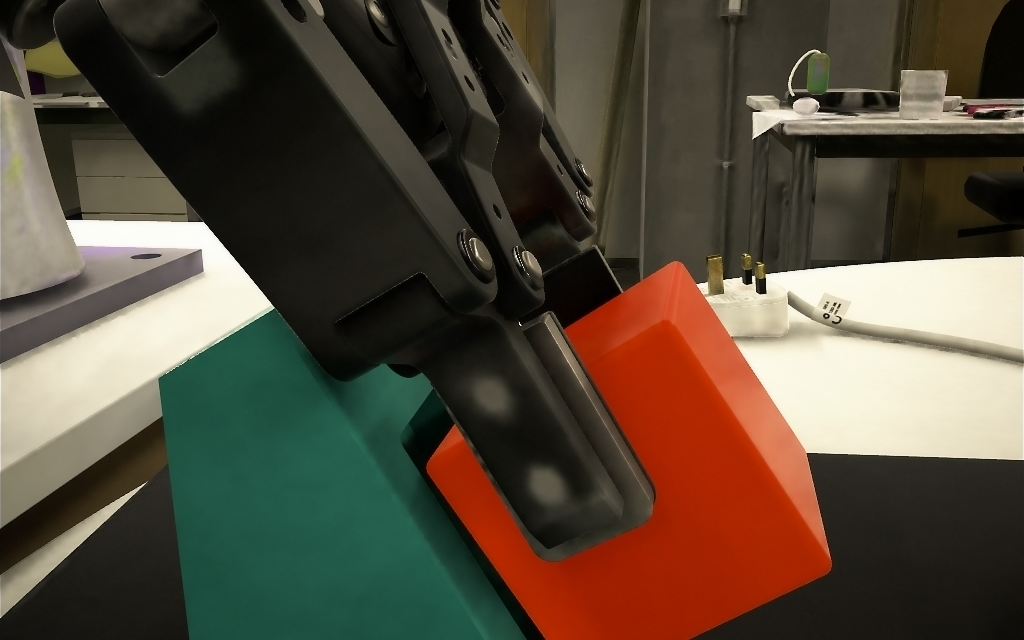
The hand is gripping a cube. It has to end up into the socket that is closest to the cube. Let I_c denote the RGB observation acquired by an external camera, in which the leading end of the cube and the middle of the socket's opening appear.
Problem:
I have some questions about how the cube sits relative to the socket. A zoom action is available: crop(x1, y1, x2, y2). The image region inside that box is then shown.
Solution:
crop(270, 70, 840, 640)
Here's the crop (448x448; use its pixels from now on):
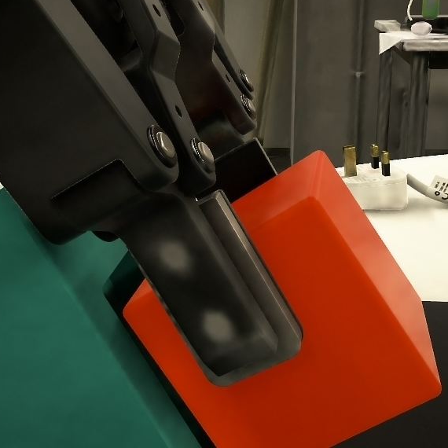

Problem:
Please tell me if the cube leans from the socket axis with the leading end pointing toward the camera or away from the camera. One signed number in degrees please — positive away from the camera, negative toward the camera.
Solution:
2

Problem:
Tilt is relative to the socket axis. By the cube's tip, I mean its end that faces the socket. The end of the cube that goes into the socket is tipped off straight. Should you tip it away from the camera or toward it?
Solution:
toward

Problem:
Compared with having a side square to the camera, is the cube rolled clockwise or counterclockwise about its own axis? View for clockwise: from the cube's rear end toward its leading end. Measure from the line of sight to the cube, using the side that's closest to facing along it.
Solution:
Counterclockwise

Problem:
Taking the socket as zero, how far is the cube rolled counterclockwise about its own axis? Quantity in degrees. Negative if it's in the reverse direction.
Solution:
-2

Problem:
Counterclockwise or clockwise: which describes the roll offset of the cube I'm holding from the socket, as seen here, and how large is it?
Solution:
Clockwise, 2°.

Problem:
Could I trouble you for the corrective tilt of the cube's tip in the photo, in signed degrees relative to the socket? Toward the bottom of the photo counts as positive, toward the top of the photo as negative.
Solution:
-3°

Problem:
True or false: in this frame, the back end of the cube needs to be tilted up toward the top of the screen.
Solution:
False

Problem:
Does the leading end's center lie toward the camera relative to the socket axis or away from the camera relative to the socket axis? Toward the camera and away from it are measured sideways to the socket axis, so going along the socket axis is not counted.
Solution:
Away

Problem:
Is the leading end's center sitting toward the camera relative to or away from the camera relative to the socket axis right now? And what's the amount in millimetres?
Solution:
Away, 2 mm
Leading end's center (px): (202, 352)
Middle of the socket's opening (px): (181, 333)
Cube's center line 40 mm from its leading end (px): (339, 276)
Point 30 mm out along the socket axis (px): (286, 282)
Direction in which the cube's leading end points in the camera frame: [-0.80, 0.51, 0.31]
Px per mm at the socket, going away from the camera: 1.5
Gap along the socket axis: 2 mm
